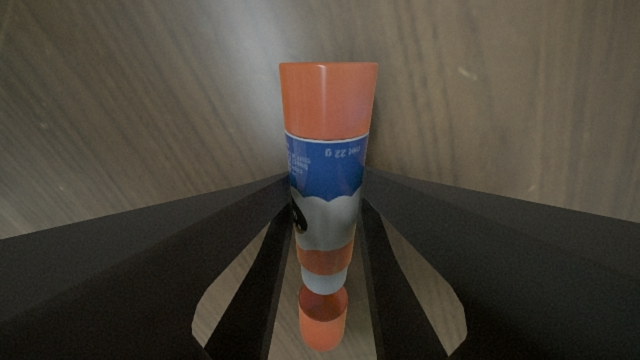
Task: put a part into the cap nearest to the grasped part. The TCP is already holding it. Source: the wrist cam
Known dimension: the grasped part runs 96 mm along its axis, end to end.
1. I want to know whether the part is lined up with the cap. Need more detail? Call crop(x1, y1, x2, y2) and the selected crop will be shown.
crop(160, 30, 460, 330)
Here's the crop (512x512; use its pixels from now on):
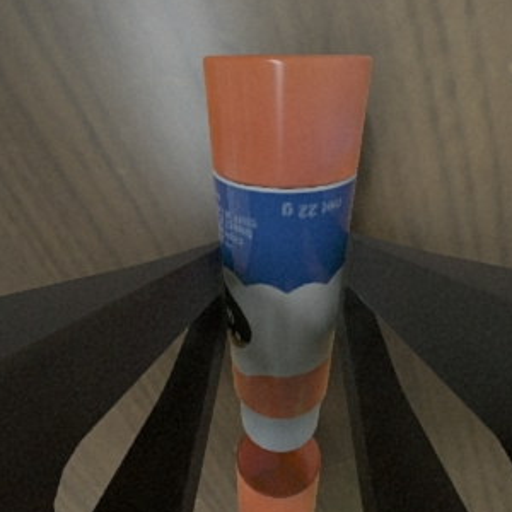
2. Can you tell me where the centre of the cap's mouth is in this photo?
(278, 453)
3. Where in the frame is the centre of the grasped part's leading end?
(279, 412)
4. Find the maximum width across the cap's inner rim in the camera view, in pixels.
79 px
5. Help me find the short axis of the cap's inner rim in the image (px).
73 px
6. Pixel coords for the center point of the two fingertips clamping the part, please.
(283, 259)
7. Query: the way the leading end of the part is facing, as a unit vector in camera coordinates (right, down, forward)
[0.00, 0.85, 0.53]
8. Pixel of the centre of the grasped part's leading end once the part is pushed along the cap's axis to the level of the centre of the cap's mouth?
(278, 443)
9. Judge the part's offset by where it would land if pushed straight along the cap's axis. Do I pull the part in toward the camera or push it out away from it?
Pull it in toward the camera, 3.4 mm.
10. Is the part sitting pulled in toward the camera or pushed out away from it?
Pushed out away from the camera, 3.4 mm.
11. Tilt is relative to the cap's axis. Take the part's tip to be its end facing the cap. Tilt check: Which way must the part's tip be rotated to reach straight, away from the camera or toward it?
The tip must be rotated 11° toward the camera.
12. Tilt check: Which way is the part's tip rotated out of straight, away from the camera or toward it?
The tip is rotated 11° away from the camera.
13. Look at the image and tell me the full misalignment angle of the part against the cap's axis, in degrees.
11°
